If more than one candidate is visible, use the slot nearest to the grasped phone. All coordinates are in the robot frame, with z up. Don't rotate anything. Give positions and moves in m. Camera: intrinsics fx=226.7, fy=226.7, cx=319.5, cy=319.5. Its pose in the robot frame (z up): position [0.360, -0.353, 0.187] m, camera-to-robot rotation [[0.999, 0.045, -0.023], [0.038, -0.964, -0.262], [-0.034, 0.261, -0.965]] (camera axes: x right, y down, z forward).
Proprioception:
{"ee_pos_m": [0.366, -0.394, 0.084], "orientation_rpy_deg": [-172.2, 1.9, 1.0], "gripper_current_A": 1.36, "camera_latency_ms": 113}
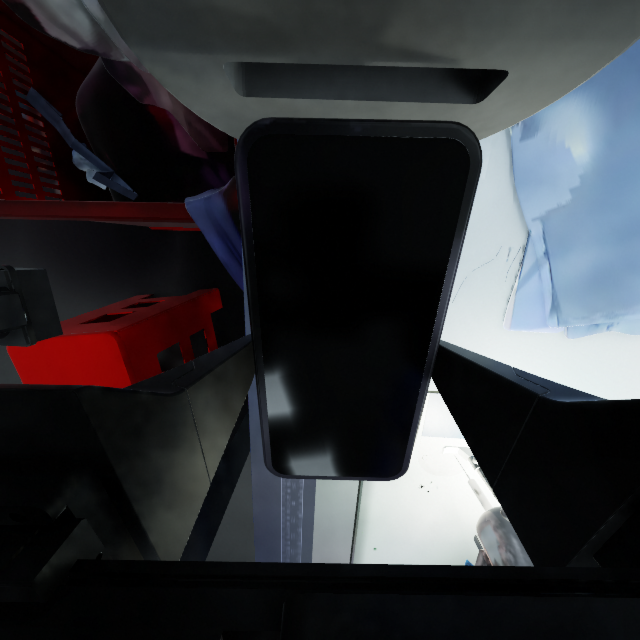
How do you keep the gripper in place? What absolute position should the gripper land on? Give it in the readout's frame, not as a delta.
[0.366, -0.394, 0.084]
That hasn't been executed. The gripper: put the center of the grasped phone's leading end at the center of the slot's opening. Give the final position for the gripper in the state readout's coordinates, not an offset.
[0.366, -0.383, 0.082]
